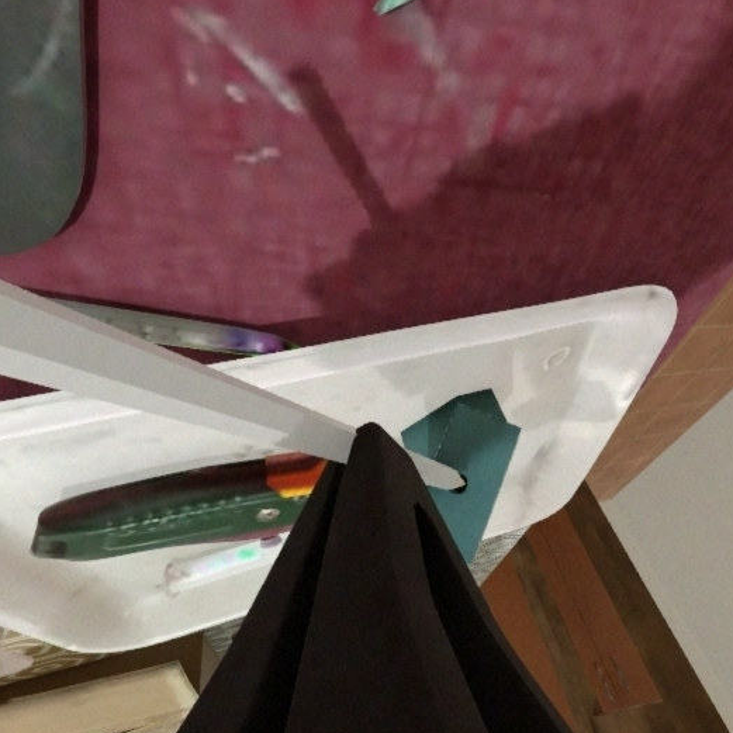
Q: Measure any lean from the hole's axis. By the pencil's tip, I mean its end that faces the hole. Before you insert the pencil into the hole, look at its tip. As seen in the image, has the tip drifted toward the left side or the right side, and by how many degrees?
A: The right side, 11 degrees

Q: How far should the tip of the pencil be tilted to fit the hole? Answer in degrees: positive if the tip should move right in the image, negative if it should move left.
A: -11°

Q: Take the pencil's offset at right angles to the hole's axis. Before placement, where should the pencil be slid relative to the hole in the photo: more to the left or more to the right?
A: It should be slid more to the left.

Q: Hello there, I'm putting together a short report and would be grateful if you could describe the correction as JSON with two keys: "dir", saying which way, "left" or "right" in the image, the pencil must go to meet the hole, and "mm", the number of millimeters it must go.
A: {"dir": "left", "mm": 2}

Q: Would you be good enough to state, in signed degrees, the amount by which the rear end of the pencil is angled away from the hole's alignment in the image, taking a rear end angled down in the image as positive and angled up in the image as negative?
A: -4°

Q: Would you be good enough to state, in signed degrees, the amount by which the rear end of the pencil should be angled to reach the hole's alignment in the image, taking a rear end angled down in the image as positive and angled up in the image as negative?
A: +4°
